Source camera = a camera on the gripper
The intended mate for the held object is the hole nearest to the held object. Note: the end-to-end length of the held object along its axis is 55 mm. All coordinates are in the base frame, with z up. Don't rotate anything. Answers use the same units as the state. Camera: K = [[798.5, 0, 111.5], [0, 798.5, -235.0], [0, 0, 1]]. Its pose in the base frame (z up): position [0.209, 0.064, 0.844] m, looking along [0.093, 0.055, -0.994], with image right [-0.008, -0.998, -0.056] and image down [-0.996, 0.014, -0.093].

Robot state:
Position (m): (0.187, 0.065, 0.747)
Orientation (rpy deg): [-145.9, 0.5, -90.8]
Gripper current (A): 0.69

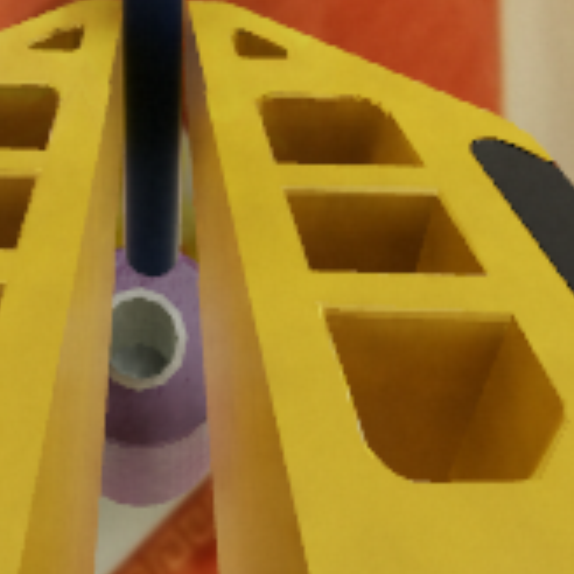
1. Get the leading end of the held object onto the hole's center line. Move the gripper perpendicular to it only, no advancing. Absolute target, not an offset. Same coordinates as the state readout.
(0.186, 0.067, 0.749)
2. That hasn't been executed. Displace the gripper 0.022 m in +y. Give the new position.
(0.187, 0.087, 0.747)
